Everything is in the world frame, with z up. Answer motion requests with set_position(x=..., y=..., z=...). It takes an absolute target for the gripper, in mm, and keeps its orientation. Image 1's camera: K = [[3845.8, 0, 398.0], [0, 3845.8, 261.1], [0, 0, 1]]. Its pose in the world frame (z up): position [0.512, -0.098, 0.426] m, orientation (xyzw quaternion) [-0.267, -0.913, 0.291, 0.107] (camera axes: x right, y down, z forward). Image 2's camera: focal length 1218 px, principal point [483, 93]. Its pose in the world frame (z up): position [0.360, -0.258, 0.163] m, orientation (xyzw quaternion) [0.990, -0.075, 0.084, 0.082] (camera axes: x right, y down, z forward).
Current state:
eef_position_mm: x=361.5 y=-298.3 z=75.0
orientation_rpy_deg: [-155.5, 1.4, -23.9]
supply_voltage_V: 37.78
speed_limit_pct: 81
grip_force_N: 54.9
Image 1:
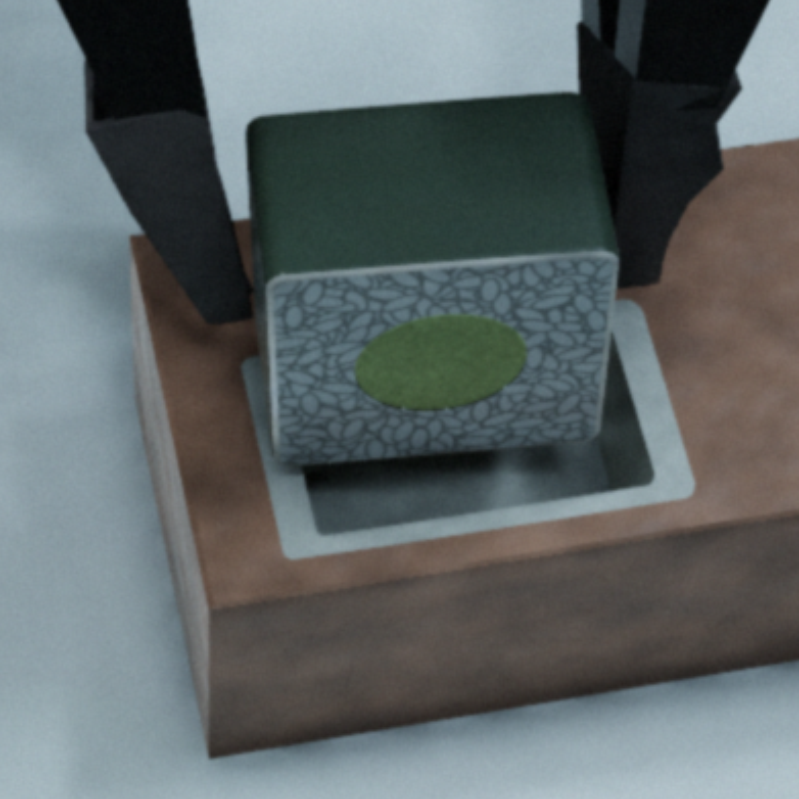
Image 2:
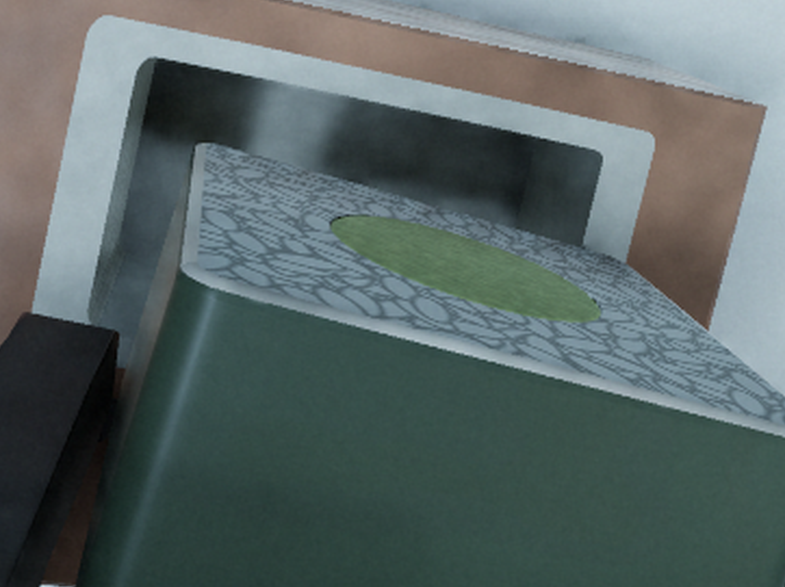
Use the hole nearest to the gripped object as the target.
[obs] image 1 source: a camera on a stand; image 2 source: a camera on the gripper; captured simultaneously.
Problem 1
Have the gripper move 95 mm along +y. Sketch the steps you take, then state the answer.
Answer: Now at x=361.5 y=-298.3 z=75.0
Move by x=0.0 y=95.0 z=0.0
x: 361.5 + 0.0 = 361.5
y: -298.3 + 95.0 = -203.3
z: 75.0 + 0.0 = 75.0
Answer: set_position(x=361.5, y=-203.3, z=75.0)

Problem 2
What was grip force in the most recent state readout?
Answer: 54.9 N
